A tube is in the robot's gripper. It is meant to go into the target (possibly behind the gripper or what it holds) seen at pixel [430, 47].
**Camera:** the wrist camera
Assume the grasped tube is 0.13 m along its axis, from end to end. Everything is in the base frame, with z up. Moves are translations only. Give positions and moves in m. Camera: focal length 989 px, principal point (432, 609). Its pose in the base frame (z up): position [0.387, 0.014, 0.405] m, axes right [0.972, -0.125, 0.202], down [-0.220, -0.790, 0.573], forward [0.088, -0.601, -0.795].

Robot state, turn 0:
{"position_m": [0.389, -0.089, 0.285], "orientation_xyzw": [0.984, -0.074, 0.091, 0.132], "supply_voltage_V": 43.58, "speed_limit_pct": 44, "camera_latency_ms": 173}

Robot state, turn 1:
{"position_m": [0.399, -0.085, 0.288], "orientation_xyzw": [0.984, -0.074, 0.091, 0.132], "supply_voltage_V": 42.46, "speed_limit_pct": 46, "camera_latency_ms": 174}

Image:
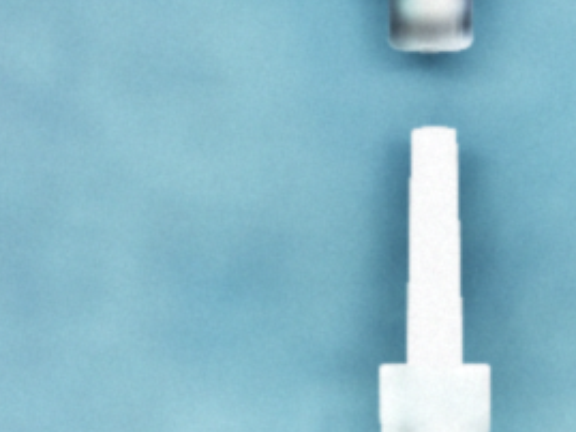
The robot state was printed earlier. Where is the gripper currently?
[0.399, -0.085, 0.288]
